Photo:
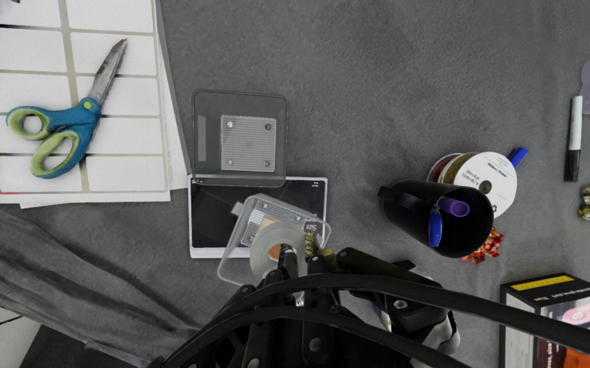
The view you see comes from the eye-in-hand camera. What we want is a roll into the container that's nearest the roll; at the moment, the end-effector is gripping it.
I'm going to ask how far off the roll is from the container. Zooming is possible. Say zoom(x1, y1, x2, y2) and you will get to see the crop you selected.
zoom(160, 80, 420, 340)
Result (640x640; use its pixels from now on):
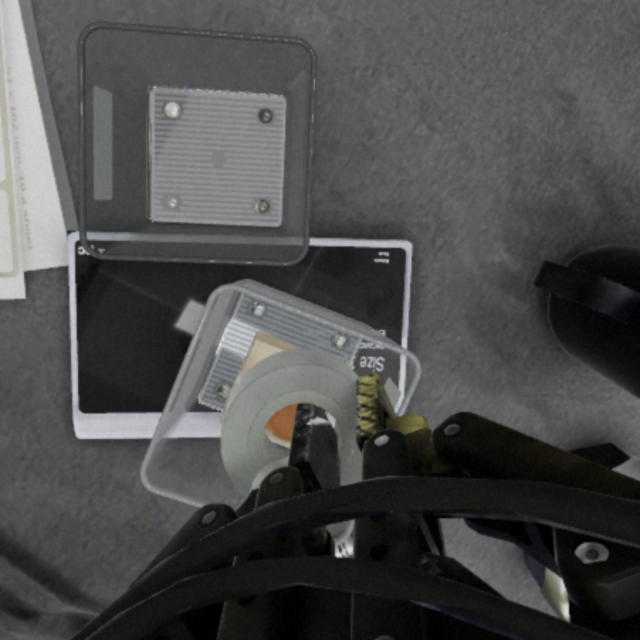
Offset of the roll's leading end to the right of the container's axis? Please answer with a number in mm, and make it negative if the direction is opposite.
7
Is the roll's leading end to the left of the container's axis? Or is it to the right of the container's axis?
Right
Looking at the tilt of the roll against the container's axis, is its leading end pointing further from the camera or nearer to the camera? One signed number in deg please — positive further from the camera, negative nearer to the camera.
1.6
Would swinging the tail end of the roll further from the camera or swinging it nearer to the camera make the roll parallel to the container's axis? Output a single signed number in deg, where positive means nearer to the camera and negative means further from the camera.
-1.6
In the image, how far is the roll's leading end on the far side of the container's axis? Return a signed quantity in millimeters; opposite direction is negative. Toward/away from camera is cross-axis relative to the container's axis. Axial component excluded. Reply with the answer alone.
-16
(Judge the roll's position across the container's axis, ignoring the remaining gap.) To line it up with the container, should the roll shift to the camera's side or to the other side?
the other side
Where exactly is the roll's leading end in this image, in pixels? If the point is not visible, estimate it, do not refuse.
(299, 418)
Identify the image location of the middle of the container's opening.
(282, 422)
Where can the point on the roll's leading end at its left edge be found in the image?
(226, 423)
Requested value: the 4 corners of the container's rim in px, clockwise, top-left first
(219, 283), (423, 361), (340, 548), (139, 484)
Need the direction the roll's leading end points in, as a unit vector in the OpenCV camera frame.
[-0.09, -0.10, 0.99]
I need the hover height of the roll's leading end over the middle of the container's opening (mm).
33
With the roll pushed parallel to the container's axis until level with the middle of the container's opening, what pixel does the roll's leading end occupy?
(297, 385)
